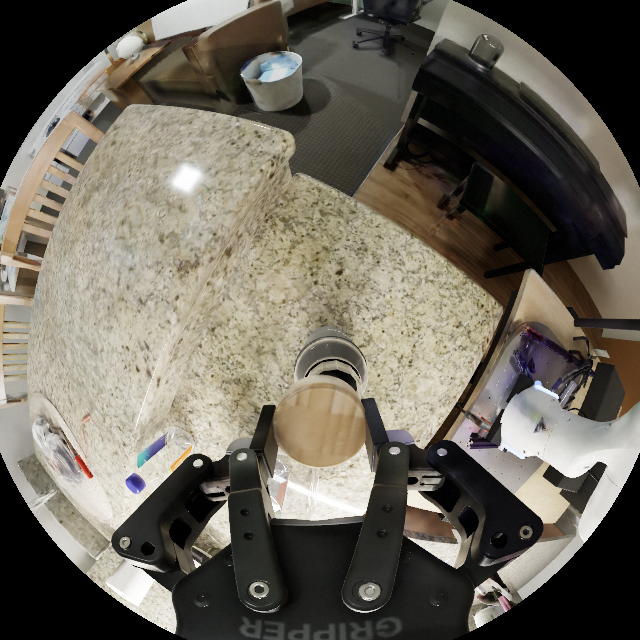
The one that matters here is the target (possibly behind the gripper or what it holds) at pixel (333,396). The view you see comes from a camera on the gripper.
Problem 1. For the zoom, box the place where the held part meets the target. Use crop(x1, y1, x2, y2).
crop(200, 320, 370, 490)
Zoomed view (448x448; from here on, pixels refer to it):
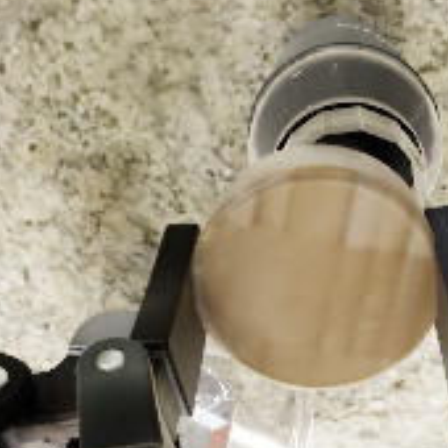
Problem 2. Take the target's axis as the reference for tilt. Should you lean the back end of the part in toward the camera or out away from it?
away
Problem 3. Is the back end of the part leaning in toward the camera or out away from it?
toward
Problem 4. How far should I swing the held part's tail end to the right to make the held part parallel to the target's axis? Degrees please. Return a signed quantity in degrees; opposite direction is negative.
0
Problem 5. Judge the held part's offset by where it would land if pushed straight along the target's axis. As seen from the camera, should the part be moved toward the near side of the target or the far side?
near
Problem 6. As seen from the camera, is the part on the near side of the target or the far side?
far
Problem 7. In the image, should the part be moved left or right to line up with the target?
Right
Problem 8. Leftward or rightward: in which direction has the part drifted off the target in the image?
Leftward
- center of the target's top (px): [351, 200]
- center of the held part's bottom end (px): [319, 248]
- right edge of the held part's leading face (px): [428, 242]
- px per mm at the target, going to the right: 3.8
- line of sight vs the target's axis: 20°
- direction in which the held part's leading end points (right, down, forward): [0.02, 0.02, 1.00]
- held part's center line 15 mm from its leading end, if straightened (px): [318, 278]
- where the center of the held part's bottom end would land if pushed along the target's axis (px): [320, 206]
